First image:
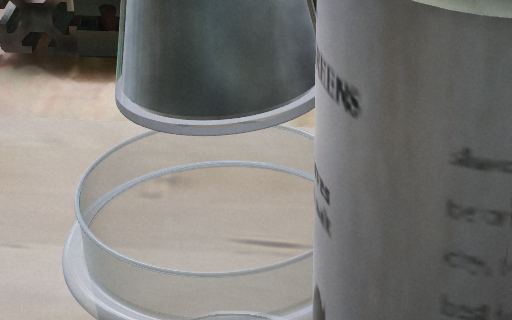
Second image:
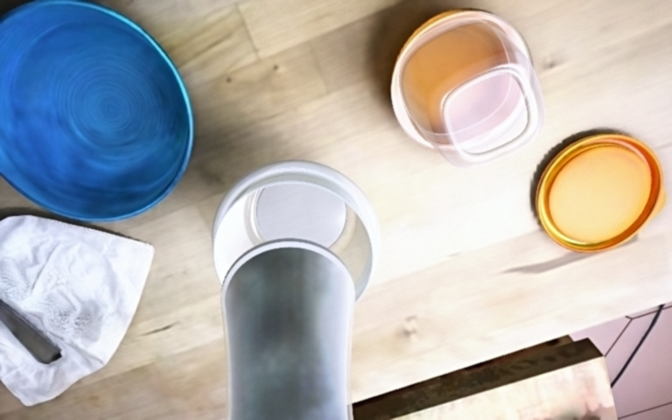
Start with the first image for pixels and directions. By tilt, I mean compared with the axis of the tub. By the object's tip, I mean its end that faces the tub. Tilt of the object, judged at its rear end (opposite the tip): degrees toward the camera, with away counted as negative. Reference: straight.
-5°

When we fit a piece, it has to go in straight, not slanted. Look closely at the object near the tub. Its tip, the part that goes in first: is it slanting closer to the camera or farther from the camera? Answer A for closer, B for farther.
A

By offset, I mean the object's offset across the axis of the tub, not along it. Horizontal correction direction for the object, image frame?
left

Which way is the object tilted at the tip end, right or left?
Right

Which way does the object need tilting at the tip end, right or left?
Left

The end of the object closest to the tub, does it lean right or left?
It leans right.

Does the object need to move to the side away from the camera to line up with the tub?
No
